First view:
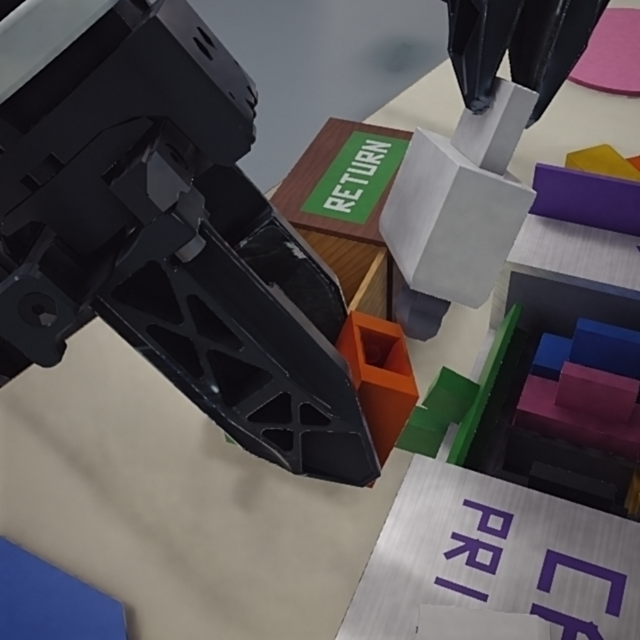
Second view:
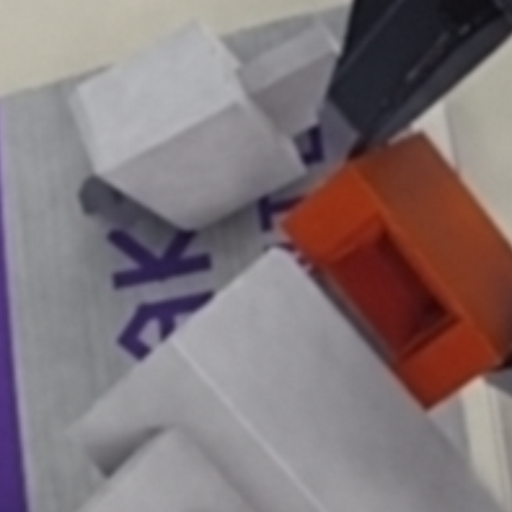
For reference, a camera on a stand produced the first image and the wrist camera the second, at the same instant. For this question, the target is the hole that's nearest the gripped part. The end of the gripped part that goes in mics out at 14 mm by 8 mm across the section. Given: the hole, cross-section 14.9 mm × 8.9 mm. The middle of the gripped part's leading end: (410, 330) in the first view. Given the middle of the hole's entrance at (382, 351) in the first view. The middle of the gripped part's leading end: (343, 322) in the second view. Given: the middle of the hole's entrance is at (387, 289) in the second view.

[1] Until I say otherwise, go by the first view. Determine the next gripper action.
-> Swing the gripped part's back end 3 deg right and 6 deg to the near side, pivoting on its leading end. Shift the gripped part 3.6 mm left and 1.2 mm to the near side. Then slide it straight in.

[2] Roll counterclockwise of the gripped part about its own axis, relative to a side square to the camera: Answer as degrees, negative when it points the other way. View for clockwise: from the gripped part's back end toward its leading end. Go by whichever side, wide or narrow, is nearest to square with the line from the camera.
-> +19
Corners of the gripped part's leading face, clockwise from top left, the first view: (392, 315), (417, 323), (428, 345), (402, 337)
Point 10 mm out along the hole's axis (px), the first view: (400, 316)
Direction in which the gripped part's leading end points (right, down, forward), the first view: [-0.34, 0.88, 0.33]
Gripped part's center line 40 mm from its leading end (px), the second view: (209, 484)
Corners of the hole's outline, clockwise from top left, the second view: (322, 262), (375, 217), (454, 317), (397, 359)
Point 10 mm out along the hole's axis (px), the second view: (356, 313)
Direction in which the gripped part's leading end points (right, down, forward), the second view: [0.39, -0.36, 0.85]
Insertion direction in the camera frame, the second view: [0.47, -0.28, 0.84]
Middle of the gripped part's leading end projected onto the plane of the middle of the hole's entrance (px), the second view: (366, 304)
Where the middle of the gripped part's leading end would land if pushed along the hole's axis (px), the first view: (397, 355)

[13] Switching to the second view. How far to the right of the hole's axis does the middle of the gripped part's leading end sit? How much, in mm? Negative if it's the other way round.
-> -2.8

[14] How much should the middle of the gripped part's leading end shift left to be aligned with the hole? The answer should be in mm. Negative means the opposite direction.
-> -2.8

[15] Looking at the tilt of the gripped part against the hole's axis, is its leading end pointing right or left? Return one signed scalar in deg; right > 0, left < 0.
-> -5

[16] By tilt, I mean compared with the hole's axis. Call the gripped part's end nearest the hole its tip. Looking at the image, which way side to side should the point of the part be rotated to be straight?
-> Right
